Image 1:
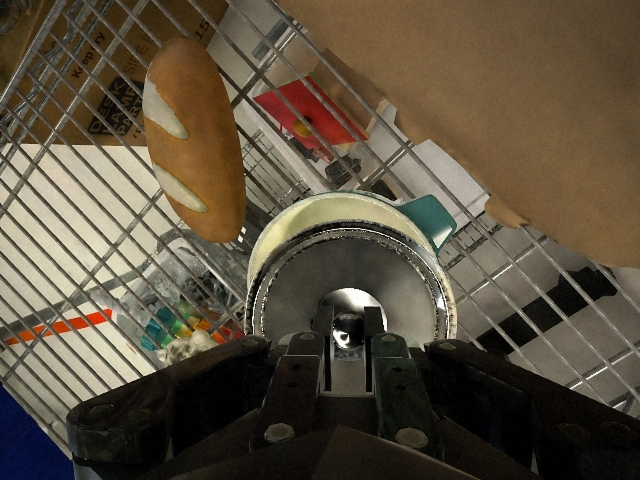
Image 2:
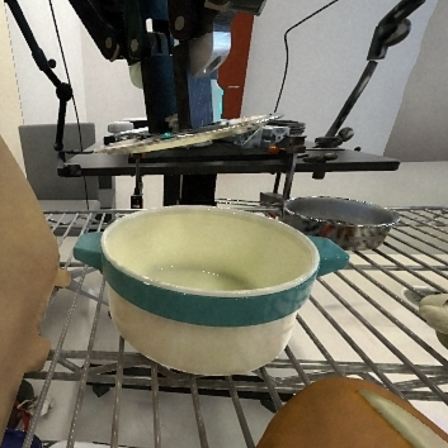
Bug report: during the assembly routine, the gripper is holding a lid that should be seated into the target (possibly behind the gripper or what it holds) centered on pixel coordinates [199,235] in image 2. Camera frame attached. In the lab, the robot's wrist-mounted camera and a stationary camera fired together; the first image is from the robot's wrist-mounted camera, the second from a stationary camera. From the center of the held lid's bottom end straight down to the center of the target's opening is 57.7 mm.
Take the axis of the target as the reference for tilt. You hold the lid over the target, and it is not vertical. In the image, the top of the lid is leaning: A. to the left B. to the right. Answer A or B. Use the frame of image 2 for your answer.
A
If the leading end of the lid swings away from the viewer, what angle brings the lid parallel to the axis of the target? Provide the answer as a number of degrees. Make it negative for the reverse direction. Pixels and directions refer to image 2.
2
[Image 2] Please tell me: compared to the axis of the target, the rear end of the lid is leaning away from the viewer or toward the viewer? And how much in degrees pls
Away, 2°
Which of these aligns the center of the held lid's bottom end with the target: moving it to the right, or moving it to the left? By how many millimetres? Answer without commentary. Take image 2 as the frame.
Right, 15 mm
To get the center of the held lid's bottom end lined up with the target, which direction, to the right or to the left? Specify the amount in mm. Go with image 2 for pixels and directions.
Right, 15 mm
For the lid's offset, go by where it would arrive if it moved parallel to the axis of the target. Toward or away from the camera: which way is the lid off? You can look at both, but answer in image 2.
Away from the camera
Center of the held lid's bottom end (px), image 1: [348, 321]
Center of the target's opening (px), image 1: [340, 292]
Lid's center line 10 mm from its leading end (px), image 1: [348, 330]
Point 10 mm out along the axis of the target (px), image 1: [337, 297]
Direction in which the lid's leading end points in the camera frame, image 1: [0.06, -0.16, 0.98]
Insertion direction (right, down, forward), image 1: [0.21, -0.22, 0.95]
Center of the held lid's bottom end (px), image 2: [181, 139]
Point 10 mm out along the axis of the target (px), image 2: [200, 220]
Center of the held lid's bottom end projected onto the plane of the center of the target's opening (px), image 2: [175, 233]
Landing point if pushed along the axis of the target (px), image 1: [361, 282]
